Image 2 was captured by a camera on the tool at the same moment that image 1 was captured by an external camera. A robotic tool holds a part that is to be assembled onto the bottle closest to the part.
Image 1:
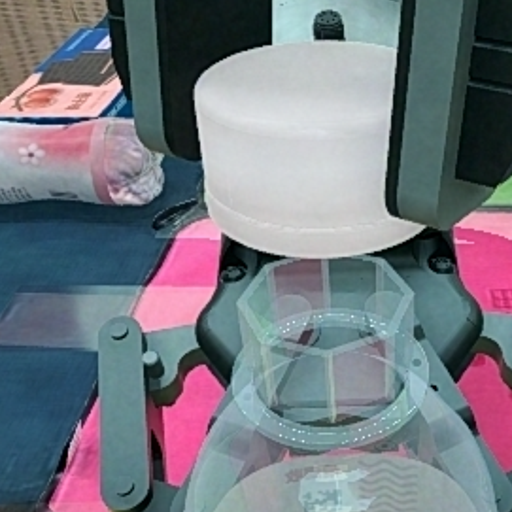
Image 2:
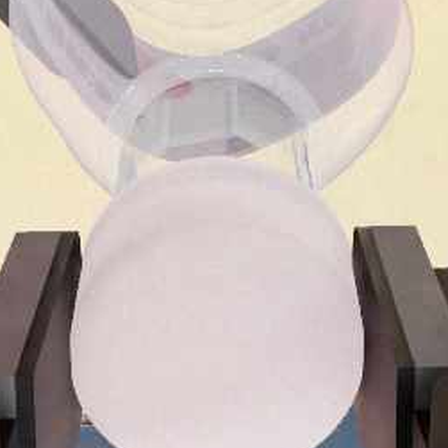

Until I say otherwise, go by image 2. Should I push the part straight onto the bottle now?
No. Tilt the part's tail end 3 degrees away from the viewer, pivoting on its leading end. Move the part 1.5 mm away from the viewer. Then push it straight on.
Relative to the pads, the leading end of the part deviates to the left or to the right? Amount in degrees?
0 degrees
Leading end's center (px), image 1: (324, 197)
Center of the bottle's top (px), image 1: (326, 297)
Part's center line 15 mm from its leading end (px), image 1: (320, 92)
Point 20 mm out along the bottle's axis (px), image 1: (317, 178)
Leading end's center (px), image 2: (217, 278)
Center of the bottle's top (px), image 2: (218, 215)
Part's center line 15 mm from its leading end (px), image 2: (217, 353)
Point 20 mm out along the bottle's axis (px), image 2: (218, 308)
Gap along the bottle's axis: 16.3 mm
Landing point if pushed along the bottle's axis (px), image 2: (217, 205)
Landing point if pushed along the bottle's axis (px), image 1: (330, 291)
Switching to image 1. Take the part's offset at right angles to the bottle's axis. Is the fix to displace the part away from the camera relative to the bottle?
No
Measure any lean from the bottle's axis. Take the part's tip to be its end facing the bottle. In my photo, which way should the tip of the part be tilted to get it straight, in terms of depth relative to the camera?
Away from the camera
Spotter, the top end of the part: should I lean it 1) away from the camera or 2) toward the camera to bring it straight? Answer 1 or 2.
2
